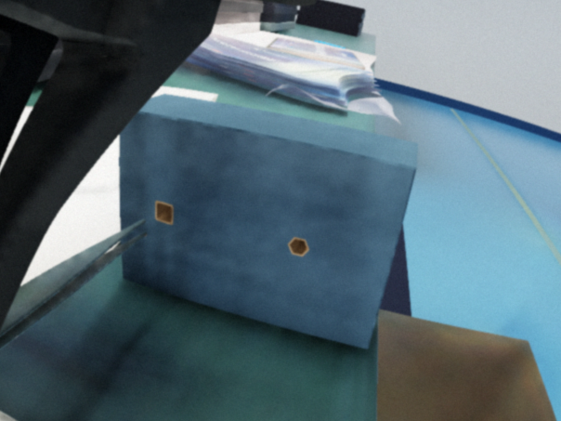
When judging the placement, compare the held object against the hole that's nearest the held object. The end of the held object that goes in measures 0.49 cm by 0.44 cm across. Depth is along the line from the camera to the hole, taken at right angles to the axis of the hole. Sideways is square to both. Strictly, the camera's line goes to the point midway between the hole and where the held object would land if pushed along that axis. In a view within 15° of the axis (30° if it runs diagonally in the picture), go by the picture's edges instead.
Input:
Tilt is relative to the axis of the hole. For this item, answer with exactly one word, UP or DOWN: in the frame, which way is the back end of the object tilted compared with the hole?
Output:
UP
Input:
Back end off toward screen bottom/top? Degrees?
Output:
Toward screen top, 3.9°
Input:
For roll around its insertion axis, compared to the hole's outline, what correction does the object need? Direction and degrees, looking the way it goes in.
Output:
Clockwise 8.7°
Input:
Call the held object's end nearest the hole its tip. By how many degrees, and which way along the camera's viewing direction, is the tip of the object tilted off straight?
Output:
3.8° away from the camera
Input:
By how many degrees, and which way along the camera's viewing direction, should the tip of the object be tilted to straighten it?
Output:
3.8° toward the camera
